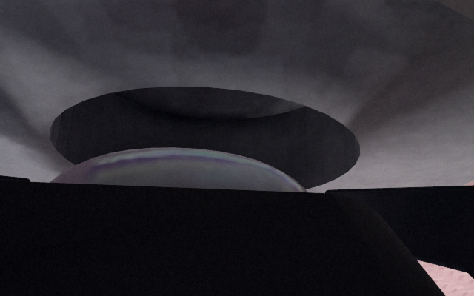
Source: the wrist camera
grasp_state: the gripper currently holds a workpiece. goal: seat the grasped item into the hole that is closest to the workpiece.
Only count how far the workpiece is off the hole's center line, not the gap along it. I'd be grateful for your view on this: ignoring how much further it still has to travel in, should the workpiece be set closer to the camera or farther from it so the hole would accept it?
closer
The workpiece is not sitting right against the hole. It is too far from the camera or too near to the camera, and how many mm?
Too far from the camera, by 5 mm.
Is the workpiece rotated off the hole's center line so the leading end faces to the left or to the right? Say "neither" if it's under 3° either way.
neither
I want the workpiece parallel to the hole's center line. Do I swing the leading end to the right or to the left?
right
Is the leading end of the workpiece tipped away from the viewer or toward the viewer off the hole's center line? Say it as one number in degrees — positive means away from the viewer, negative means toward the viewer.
2
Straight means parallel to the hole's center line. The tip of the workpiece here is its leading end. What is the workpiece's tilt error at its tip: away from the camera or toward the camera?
The tip is off by 2° away from the camera.
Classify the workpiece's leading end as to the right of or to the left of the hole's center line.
left
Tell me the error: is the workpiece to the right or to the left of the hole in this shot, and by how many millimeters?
To the left, 5 millimeters
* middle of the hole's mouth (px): [206, 156]
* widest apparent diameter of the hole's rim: 310 px
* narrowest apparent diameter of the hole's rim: 109 px
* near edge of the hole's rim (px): [215, 87]
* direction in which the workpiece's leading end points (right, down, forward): [0.00, -0.92, 0.38]
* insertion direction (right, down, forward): [0.04, -0.93, 0.36]
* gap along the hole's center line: 6 mm
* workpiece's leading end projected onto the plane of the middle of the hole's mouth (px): [183, 161]
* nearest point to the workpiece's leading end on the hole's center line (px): [204, 182]
